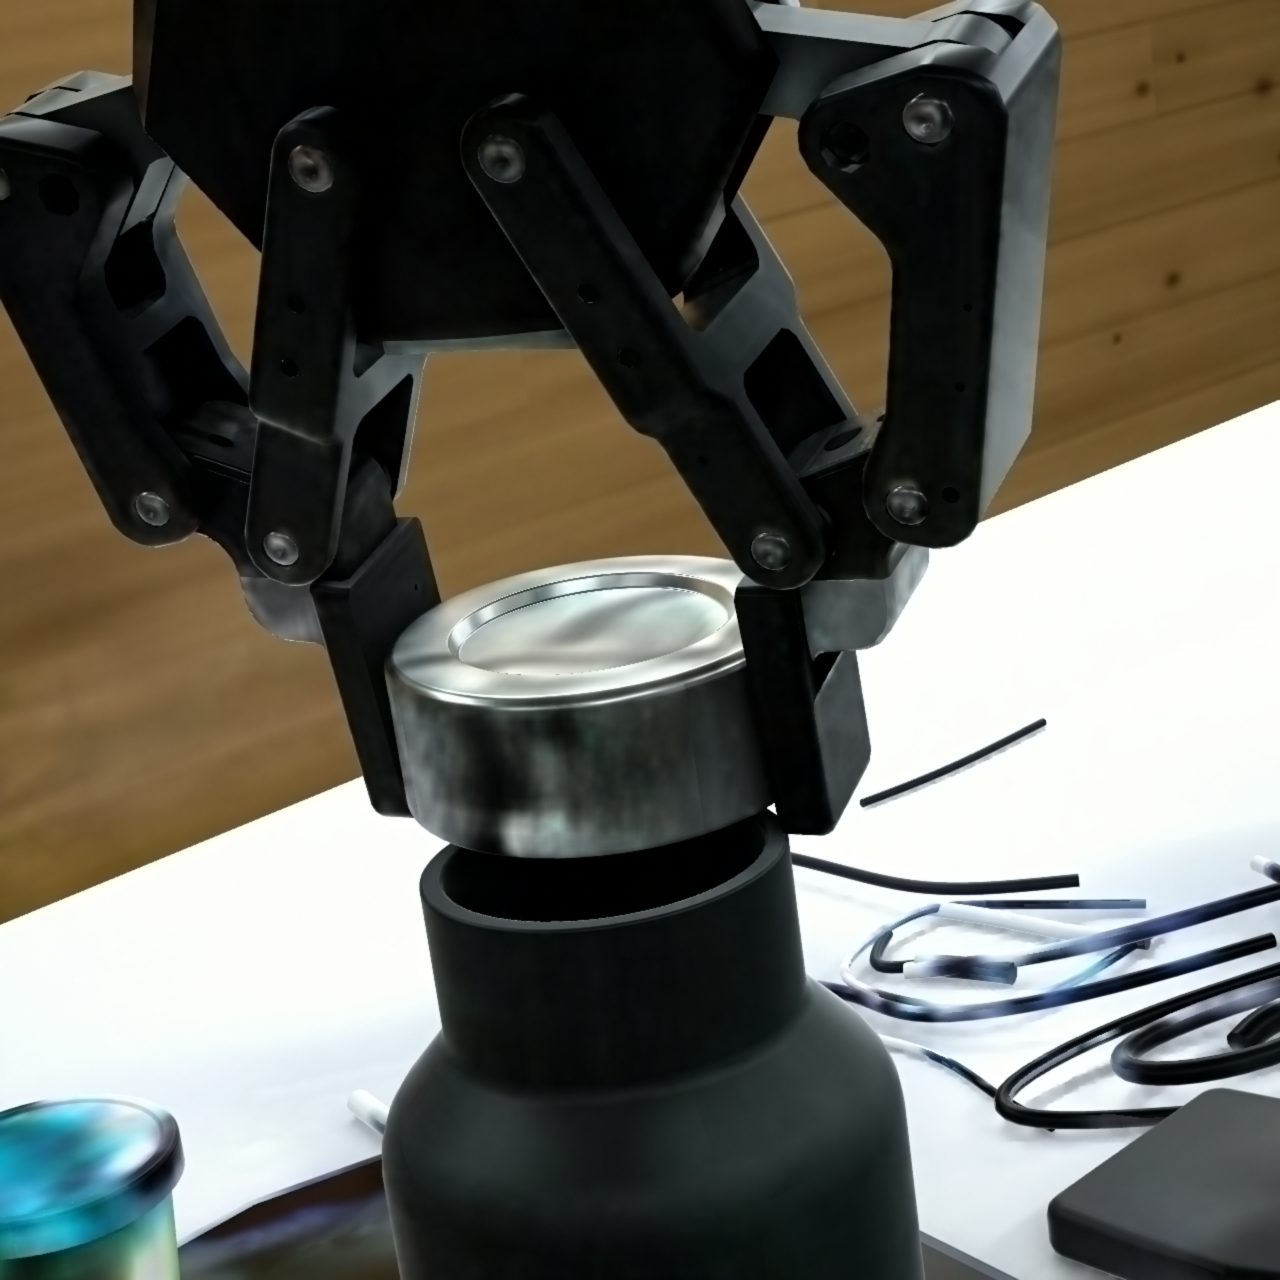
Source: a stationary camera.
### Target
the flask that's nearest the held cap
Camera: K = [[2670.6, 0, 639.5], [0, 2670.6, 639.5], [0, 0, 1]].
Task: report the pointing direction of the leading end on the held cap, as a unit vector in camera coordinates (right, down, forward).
[0.13, 0.93, 0.33]

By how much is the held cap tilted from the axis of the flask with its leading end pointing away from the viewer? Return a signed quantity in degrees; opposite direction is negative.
3

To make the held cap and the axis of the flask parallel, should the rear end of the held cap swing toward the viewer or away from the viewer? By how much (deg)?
3° away

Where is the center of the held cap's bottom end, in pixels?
(613, 771)

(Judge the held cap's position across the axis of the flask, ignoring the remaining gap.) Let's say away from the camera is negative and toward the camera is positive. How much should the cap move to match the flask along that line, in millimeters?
+17.6 mm

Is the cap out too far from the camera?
Yes

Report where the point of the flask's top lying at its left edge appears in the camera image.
(416, 881)

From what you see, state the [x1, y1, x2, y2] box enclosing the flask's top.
[418, 787, 787, 930]

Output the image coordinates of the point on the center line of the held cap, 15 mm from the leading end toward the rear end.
(598, 669)

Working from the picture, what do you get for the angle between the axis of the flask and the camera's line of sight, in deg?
69

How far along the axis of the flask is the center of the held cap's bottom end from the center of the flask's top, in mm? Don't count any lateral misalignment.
5.0 mm

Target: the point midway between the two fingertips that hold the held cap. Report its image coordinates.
(627, 816)

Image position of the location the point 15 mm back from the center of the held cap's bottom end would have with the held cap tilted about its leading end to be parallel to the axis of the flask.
(598, 667)

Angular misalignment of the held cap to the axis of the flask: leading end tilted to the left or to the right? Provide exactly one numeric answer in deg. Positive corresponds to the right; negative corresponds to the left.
0

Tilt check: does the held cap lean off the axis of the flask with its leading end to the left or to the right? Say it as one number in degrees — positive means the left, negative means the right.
0

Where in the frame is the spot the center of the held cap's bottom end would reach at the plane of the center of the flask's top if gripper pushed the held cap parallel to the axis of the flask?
(618, 805)

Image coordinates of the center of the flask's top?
(603, 854)

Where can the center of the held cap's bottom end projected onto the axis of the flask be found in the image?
(597, 818)
